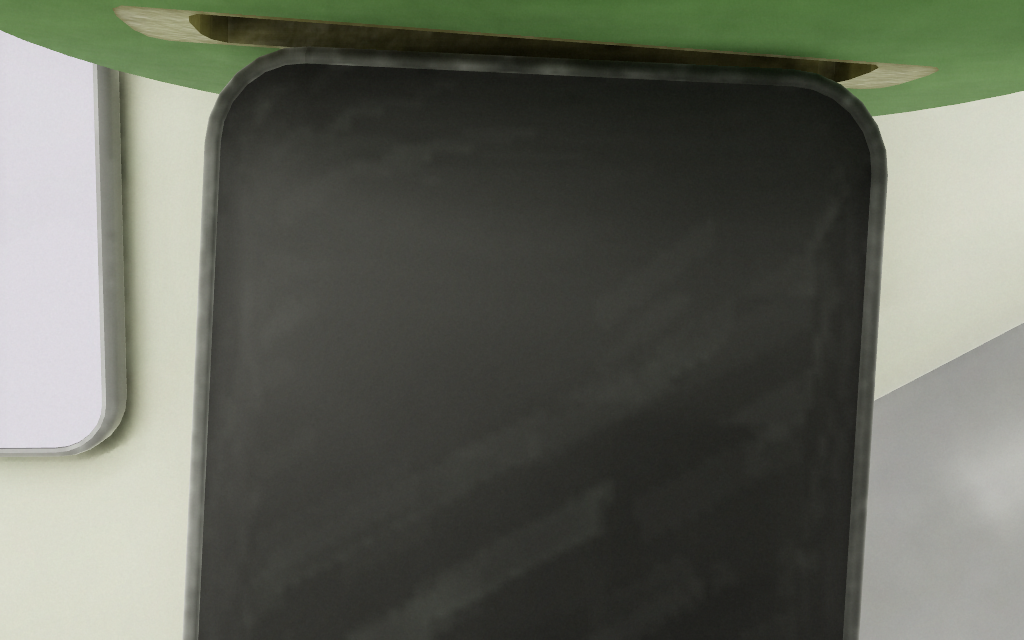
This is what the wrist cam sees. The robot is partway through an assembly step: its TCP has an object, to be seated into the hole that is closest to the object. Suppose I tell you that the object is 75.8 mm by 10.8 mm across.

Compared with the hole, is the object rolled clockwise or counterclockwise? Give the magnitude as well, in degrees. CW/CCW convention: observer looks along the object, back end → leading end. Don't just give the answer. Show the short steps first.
Across its leading end, its midline runs from (272, 51) to (827, 77)
Matched to the hole, that would run from (260, 36) to (808, 89)
So it's rolled about 9° counterclockwise
Answer: counterclockwise, 9 degrees
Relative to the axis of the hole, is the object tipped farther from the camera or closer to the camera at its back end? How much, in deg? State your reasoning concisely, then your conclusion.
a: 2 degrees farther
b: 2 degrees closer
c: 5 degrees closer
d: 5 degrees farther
If it were straight, the object would be seen about 78° from end-on
It's seen about 73° from end-on
Its back end leans 78 - 73 = 5° closer to the camera, so its leading end points farther from the camera
Answer: c
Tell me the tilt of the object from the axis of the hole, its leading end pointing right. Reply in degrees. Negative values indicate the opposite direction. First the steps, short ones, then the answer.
Leading end at (548, 64)
50 mm back along its center line: (524, 499)
If it were straight, that would be at (530, 490)
The difference has a component of 5.2 px left
At about 8.49 px/mm, that's 5.2 / 8.49 = 0.6 mm
Its back end leans asin(0.6 / 50) = 1° that way, so its leading end points right
Answer: 1
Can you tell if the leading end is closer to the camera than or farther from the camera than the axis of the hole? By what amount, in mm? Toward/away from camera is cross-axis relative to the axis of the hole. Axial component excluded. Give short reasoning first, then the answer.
Leading end at (548, 64), hole at (547, 53)
Gap along the axis ≈ 1.2 mm
Pushed straight in, it lands at (548, 53)
Its miss has a component of 0.2 px closer to the camera
Scale that way ≈ 2.06 px/mm
Offset = 0.2 / 2.06 = 0.1 mm
Answer: closer, 0.1 mm
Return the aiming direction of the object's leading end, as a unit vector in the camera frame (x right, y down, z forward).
[0.05, -1.00, -0.02]
